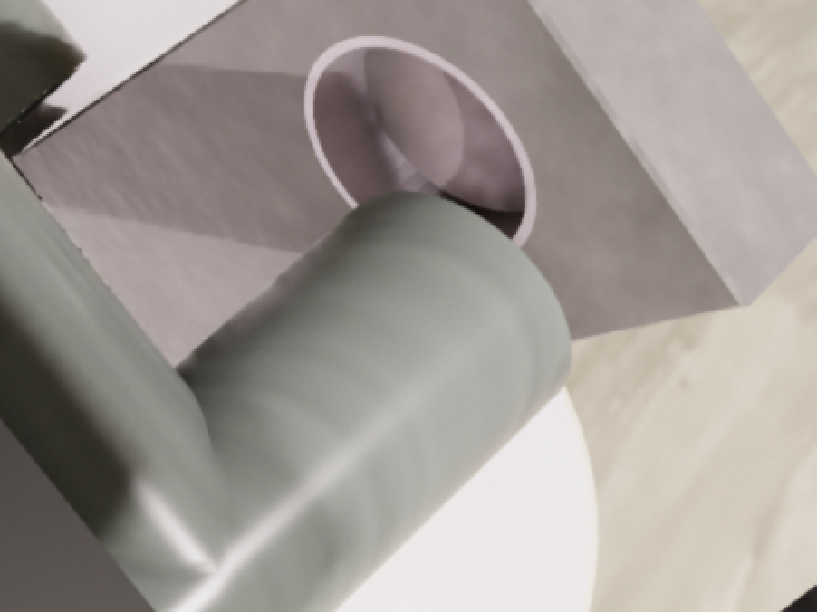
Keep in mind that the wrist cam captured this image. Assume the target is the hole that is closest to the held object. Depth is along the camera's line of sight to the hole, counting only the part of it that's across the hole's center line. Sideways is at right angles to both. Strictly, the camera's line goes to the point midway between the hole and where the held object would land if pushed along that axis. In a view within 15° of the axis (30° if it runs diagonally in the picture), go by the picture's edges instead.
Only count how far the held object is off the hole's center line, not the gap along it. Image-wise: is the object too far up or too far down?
Too far down
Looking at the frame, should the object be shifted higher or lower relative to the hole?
Higher
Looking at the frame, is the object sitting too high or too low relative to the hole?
Too low
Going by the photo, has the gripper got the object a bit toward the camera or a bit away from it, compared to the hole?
A bit toward the camera, 12.0 mm.
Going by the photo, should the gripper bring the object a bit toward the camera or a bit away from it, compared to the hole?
A bit away from the camera, 12.0 mm.
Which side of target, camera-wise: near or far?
Near.
